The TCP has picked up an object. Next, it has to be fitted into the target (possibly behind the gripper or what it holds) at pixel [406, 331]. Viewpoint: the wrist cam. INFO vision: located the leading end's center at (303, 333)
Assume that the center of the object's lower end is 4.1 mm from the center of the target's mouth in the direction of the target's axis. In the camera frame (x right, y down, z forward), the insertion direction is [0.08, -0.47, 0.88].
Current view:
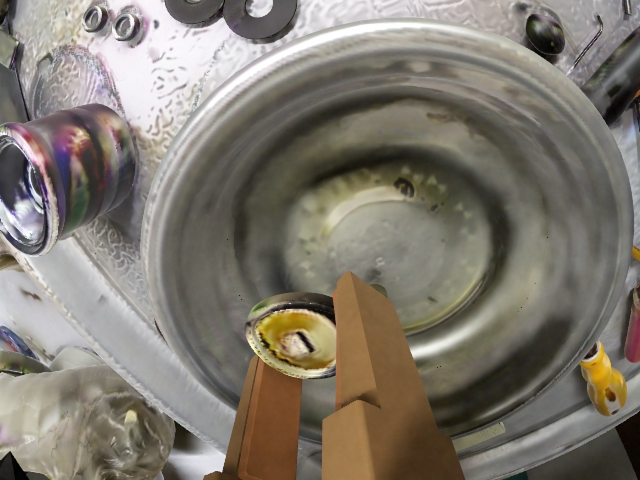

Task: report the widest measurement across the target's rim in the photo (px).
453 px
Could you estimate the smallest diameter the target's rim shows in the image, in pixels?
377 px
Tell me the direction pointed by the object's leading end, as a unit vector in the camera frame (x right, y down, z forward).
[0.01, -0.47, 0.88]
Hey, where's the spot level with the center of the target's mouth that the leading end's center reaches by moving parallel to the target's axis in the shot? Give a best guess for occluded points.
(305, 321)
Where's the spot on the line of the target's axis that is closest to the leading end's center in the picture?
(408, 342)
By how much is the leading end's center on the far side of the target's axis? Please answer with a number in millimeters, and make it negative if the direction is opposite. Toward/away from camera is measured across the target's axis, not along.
-3.9
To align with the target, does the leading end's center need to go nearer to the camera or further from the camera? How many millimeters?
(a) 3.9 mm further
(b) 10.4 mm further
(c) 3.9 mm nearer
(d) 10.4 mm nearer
a
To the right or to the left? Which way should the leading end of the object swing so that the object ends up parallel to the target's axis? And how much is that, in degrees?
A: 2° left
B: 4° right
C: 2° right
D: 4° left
B
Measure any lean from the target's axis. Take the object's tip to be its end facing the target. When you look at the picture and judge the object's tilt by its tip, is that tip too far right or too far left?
The tip is too far left.
